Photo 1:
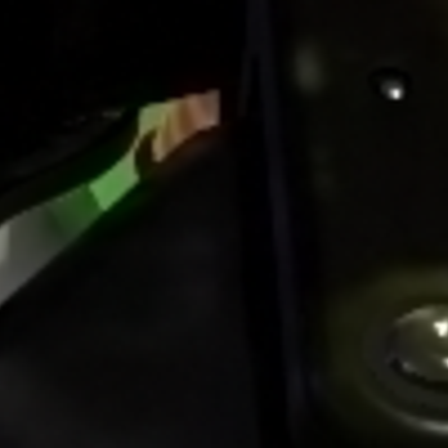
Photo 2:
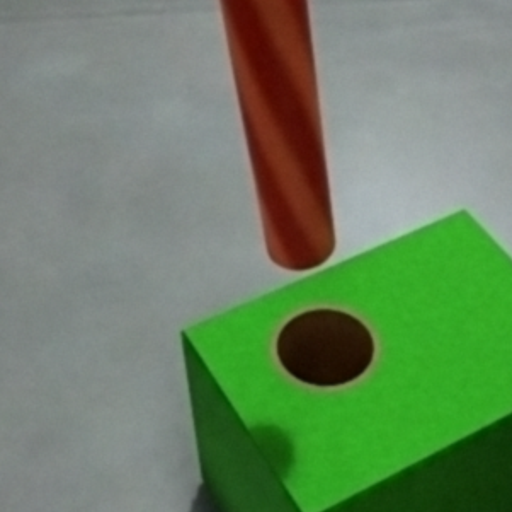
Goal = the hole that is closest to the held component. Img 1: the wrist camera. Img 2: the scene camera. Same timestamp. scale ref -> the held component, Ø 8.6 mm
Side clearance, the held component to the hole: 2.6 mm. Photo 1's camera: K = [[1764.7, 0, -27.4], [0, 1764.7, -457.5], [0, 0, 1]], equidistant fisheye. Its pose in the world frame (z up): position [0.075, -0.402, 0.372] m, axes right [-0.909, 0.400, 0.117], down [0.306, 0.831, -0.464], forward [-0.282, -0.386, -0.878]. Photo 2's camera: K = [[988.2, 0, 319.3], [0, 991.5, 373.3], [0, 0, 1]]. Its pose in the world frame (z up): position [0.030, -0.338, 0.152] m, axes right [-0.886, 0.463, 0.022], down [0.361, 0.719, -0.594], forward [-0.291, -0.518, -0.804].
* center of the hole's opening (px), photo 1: (169, 160)
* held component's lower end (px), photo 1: (176, 148)
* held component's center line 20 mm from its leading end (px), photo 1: (188, 123)
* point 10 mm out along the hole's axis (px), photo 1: (181, 152)
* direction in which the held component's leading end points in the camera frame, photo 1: [0.00, 0.52, 0.85]
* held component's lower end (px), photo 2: (301, 248)
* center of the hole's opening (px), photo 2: (325, 346)
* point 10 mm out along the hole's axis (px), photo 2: (327, 300)
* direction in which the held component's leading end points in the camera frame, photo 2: [0.10, 0.64, 0.76]
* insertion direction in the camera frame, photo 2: [-0.02, 0.59, 0.80]
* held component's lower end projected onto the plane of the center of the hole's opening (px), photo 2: (300, 351)
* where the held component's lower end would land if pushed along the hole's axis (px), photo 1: (151, 163)

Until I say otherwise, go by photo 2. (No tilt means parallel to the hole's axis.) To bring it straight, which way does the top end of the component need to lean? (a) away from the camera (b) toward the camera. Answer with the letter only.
b

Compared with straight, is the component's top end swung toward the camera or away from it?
The top end is swung away from the camera.

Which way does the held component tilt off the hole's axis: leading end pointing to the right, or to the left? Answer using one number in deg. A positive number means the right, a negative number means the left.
7

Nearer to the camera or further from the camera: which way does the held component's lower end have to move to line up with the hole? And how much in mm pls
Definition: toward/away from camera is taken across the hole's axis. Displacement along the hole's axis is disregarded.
further, 1 mm

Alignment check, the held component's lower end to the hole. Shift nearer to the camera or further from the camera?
further

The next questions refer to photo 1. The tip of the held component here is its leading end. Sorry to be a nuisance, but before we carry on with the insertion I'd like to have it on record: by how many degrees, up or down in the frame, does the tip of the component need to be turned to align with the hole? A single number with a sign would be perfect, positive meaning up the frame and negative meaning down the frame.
+4°

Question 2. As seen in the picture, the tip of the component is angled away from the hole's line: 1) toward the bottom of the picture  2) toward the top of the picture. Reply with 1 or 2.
1
